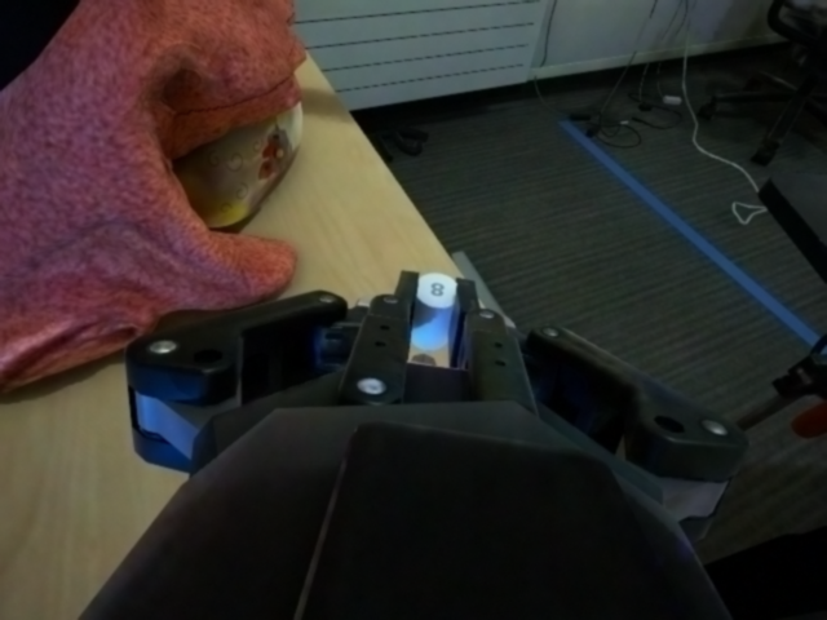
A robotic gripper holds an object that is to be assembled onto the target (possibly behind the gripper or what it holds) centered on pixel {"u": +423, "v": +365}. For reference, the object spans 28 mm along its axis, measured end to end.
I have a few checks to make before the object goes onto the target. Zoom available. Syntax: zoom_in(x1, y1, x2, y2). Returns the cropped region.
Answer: zoom_in(350, 260, 490, 400)
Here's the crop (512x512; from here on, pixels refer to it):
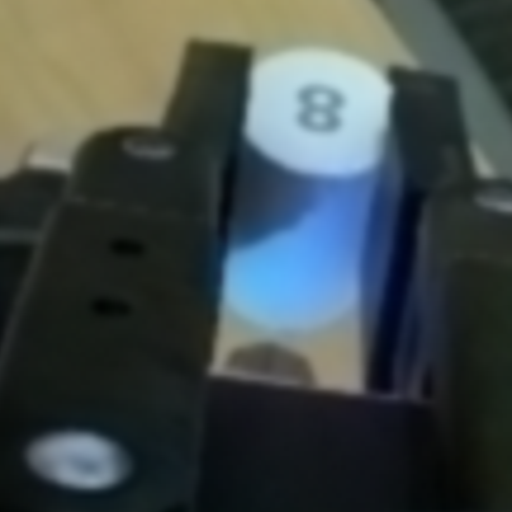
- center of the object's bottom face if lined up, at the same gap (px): x=293, y=243
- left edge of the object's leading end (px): x=210, y=248
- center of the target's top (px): x=267, y=384
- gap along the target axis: 31 mm
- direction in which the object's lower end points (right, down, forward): [-0.09, 0.61, 0.79]
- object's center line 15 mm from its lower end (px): x=304, y=184
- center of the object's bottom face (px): x=287, y=263

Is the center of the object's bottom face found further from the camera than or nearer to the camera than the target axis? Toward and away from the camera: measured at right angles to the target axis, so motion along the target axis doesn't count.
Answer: nearer

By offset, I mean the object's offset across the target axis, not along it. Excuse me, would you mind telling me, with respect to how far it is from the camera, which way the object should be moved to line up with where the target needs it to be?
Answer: Farther from the camera
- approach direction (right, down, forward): [-0.08, 0.62, 0.78]
